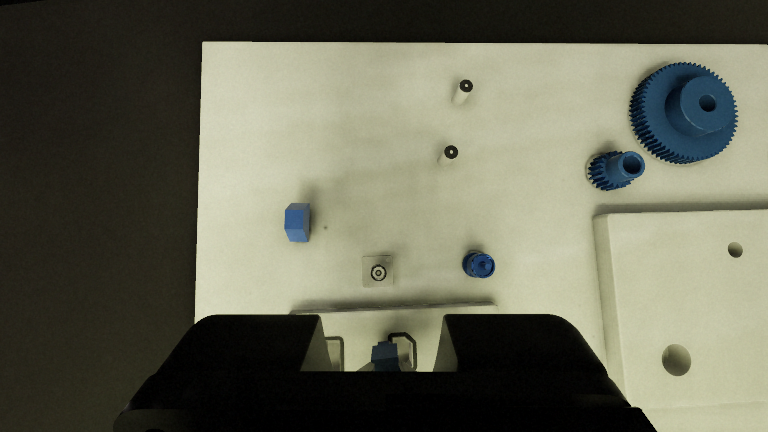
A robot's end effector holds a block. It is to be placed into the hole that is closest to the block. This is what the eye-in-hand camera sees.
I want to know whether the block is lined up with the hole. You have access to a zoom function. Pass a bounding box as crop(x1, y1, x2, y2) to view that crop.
crop(330, 310, 430, 410)
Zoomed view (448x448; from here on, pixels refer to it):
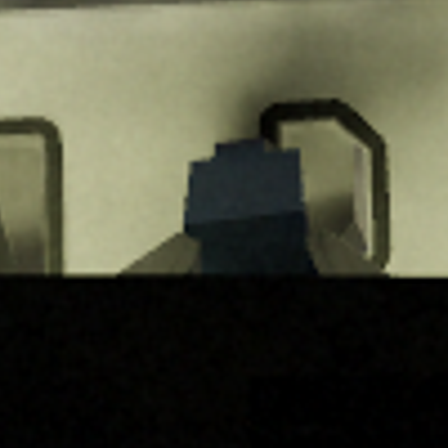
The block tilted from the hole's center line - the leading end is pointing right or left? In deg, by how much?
5° right
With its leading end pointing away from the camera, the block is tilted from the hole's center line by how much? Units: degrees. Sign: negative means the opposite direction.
-4
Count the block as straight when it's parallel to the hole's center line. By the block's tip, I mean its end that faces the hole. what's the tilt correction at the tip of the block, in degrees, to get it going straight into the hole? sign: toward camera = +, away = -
-4°
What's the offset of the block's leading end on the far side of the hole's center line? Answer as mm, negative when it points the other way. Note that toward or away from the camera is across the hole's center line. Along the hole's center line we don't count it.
-3
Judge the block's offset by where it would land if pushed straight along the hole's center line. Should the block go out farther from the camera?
Yes
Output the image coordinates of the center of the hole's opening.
(325, 204)
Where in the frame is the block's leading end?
(256, 209)
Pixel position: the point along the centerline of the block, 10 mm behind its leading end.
(256, 247)
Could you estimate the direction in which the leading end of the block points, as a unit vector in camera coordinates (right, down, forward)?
[0.01, 0.01, 1.00]
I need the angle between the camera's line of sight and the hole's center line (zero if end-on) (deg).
18
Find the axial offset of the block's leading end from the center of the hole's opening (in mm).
3
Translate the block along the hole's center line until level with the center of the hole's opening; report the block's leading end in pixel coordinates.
(254, 200)
